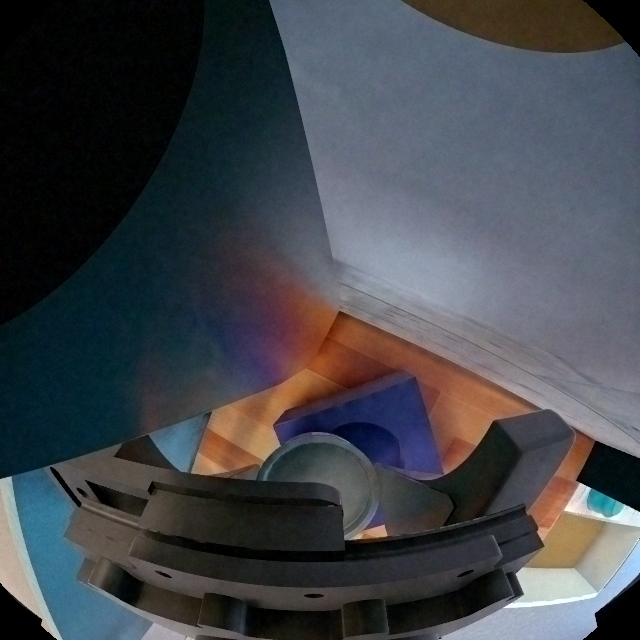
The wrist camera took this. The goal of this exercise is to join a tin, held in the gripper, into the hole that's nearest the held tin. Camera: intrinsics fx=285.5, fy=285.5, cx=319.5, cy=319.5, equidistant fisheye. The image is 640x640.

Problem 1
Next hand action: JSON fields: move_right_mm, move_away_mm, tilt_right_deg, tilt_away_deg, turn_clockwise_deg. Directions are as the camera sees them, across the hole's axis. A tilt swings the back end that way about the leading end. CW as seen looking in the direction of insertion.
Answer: {"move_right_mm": 25.4, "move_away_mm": -4.5, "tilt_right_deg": -5, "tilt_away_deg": 13, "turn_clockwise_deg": 0}
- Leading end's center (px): [317, 478]
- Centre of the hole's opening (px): [357, 466]
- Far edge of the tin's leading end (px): [315, 521]
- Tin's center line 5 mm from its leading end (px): [317, 481]
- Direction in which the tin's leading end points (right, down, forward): [-0.01, 0.27, 0.96]
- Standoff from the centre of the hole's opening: 13 mm
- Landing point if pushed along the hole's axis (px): [319, 470]
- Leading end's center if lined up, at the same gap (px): [358, 475]
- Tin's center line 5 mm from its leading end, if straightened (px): [316, 482]
